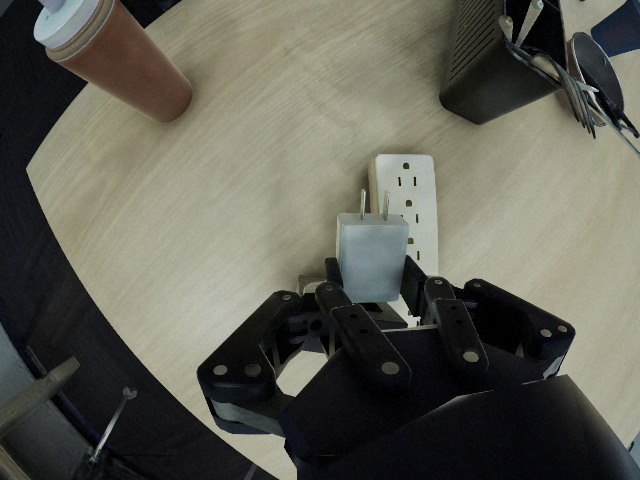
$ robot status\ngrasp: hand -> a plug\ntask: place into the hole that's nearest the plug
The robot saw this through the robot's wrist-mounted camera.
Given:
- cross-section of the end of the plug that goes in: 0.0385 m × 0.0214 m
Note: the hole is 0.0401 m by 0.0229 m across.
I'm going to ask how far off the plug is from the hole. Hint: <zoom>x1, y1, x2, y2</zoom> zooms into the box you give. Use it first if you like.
<zoom>270, 170, 470, 370</zoom>
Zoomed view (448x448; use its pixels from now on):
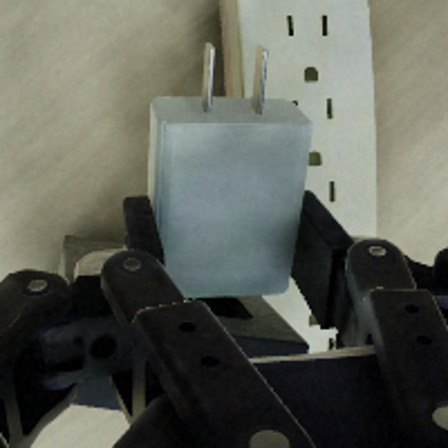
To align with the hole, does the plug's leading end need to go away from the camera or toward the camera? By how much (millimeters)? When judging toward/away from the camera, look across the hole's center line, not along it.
Can't tell exactly from this view: somewhere between 5.0 mm toward and 6.0 mm away. A closer look or another angle would help.
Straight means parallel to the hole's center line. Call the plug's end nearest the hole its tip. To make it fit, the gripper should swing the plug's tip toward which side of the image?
Left
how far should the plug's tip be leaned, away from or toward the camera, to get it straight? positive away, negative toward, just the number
-20°
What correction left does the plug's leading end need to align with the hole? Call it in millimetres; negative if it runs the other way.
8.4
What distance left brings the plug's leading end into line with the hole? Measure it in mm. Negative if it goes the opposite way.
8.4
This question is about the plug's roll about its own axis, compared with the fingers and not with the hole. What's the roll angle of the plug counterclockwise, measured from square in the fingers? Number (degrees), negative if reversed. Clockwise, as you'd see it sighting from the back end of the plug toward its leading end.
1
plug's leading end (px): (215, 277)
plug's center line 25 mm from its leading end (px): (224, 195)
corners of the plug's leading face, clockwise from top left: (142, 258), (271, 255), (292, 296), (150, 301)
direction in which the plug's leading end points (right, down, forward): [-0.02, 0.92, 0.38]
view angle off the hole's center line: 75 degrees
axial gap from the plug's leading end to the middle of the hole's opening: 8.7 mm
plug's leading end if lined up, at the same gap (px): (186, 269)
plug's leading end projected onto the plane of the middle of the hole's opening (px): (208, 306)
